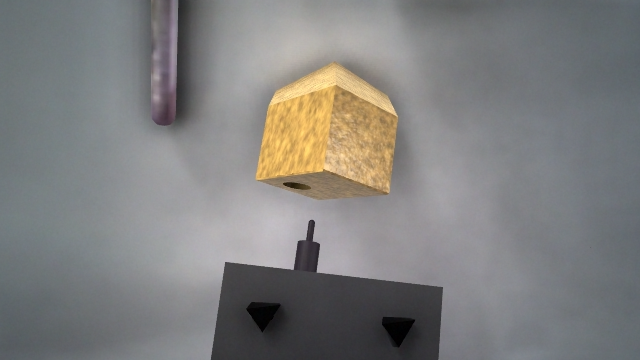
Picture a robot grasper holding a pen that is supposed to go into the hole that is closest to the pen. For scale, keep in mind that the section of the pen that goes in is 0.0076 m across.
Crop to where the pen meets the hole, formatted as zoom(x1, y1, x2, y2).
zoom(230, 170, 360, 300)
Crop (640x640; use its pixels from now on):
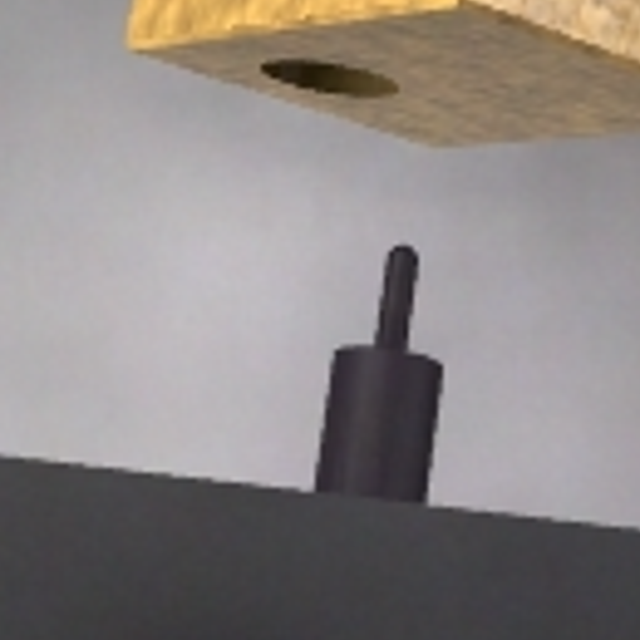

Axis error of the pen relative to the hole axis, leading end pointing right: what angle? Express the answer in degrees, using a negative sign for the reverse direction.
0

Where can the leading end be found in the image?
(404, 245)

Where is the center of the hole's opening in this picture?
(330, 79)

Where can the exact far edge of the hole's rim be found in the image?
(329, 93)

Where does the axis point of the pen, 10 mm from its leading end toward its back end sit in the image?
(385, 386)

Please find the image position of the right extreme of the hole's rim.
(400, 89)

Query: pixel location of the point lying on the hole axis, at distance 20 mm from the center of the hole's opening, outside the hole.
(285, 362)

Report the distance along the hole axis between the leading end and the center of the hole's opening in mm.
10.7 mm

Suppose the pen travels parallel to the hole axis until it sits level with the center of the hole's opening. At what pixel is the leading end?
(427, 95)

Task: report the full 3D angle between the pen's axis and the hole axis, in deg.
7
